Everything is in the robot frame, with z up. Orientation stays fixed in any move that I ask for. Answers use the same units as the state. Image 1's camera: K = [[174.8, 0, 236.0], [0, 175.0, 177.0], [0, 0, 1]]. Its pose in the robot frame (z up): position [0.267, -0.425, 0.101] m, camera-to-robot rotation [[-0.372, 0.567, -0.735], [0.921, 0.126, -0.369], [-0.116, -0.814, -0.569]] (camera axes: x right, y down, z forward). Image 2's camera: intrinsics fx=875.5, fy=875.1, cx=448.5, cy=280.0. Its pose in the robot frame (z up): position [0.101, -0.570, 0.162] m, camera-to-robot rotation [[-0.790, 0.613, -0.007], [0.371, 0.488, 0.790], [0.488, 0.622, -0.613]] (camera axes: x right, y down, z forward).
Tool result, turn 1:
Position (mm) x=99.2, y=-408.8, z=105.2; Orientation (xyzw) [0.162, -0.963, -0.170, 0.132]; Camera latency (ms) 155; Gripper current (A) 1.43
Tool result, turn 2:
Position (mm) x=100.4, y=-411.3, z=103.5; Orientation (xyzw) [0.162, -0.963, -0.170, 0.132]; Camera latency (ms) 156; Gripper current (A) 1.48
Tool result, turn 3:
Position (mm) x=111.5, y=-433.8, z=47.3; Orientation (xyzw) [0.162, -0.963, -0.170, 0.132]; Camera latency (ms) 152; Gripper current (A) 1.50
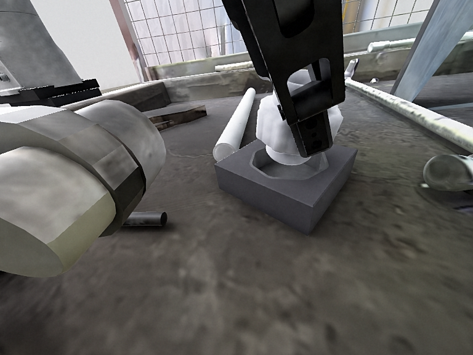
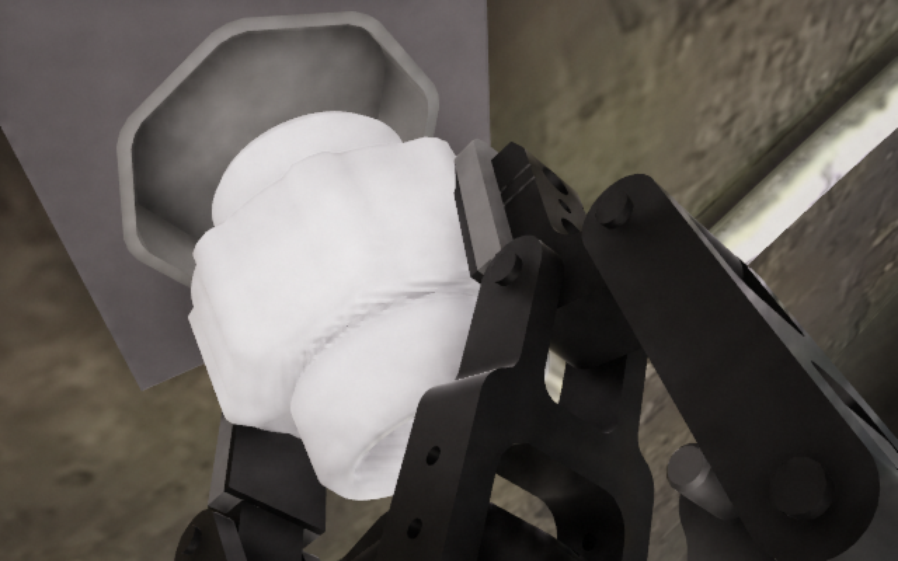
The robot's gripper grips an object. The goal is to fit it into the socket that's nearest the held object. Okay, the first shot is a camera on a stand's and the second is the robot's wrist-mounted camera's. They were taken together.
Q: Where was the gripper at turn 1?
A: x=99.2, y=-408.8, z=105.2
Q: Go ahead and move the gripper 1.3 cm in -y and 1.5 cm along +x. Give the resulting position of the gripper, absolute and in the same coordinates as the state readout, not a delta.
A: x=126.5, y=-446.8, z=47.3
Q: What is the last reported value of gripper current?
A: 1.50 A
